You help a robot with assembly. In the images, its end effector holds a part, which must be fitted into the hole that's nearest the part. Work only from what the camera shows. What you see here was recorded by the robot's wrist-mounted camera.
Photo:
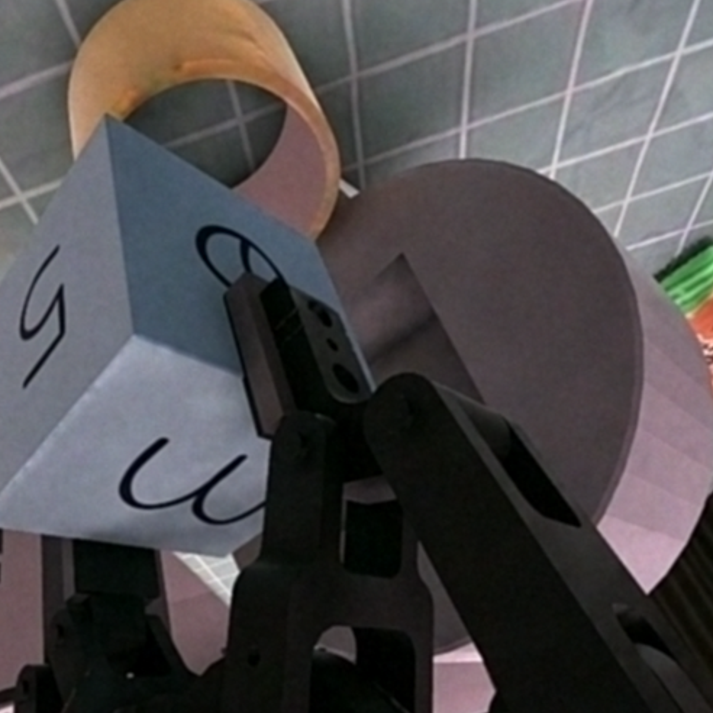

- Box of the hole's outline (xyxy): [272, 251, 500, 543]
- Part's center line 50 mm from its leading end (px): (116, 341)
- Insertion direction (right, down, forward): [0.75, 0.24, 0.62]
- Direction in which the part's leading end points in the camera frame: [0.75, 0.25, 0.62]
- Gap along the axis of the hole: 36.1 mm
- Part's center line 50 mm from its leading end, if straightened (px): (115, 344)
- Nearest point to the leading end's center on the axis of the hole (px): (282, 363)
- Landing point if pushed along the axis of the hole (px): (352, 426)
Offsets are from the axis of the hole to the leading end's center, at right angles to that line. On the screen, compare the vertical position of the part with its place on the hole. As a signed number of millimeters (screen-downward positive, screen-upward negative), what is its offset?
+10.4 mm
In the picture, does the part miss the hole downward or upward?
It misses downward in the picture.
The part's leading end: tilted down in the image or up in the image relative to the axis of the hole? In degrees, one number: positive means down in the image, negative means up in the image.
1
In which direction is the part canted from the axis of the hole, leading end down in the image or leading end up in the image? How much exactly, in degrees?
Down, 1 degree
